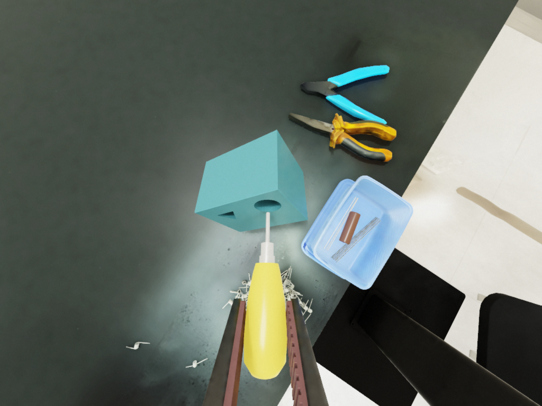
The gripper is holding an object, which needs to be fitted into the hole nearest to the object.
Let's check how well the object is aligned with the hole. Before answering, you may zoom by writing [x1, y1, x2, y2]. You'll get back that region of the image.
[200, 170, 320, 290]
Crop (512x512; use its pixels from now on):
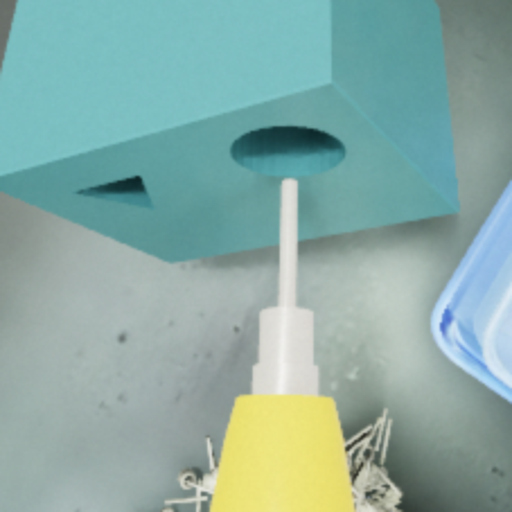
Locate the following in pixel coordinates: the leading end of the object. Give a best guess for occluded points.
(289, 182)
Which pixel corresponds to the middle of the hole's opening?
(288, 153)
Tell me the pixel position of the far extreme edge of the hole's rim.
(287, 177)
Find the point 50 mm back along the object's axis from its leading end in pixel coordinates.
(283, 479)
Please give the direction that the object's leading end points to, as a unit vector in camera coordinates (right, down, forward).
[0.01, -0.91, 0.41]
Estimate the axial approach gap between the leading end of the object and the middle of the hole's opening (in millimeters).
2.1 mm
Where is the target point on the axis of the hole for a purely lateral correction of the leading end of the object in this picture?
(288, 164)
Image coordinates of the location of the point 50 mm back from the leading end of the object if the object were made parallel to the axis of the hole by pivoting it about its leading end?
(285, 479)
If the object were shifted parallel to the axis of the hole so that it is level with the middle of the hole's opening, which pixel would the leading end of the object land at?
(289, 171)
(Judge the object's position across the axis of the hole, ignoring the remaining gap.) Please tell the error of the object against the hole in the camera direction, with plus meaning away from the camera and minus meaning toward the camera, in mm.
+7.9 mm
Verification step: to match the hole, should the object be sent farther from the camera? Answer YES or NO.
NO
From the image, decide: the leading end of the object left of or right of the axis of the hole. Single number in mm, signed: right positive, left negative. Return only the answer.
+0.4
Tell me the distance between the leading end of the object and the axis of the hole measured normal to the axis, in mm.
7.9 mm
